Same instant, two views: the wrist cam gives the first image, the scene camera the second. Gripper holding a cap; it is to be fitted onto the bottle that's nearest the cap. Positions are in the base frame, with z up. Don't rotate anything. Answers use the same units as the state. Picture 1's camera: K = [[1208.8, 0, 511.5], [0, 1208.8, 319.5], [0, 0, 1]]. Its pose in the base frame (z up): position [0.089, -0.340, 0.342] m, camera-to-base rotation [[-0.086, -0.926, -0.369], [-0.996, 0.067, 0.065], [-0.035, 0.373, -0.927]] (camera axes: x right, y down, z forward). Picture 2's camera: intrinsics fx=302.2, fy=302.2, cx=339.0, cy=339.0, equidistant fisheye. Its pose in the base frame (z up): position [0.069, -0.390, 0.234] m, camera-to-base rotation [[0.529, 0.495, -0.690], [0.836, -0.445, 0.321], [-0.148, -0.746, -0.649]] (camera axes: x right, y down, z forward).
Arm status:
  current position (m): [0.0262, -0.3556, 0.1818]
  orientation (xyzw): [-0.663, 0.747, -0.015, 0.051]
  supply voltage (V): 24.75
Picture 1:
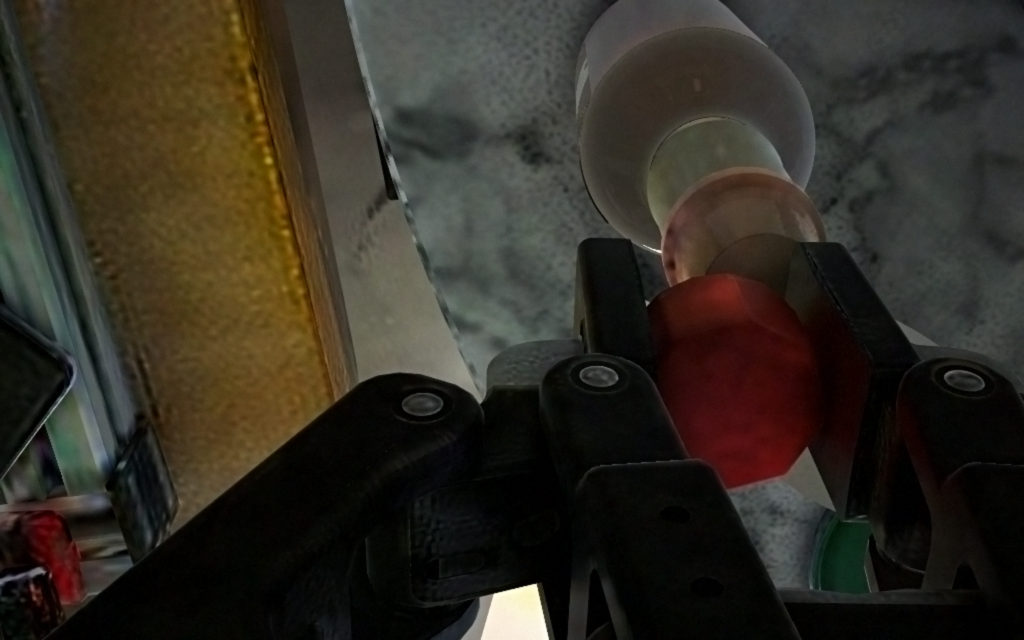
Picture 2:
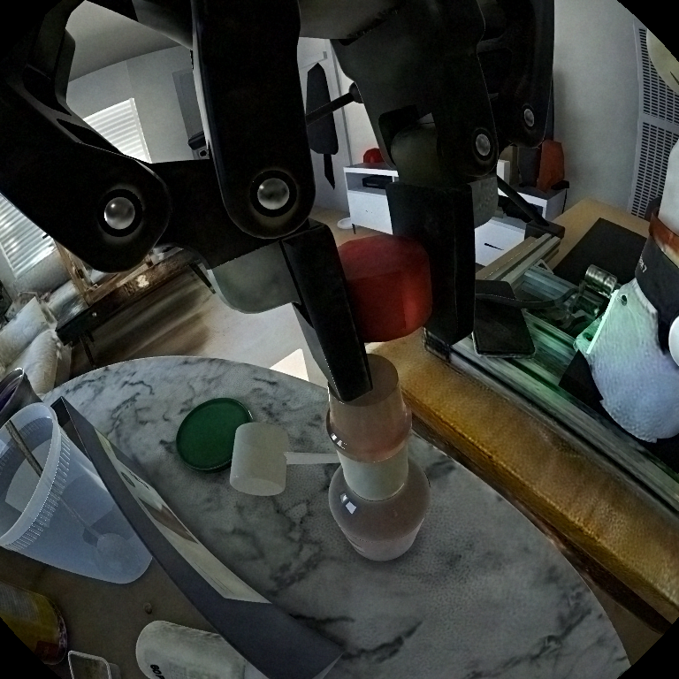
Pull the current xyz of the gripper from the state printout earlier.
[0.0262, -0.3556, 0.1818]

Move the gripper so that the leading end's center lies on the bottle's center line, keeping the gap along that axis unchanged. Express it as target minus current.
[0.0028, -0.0092, 0.0000]
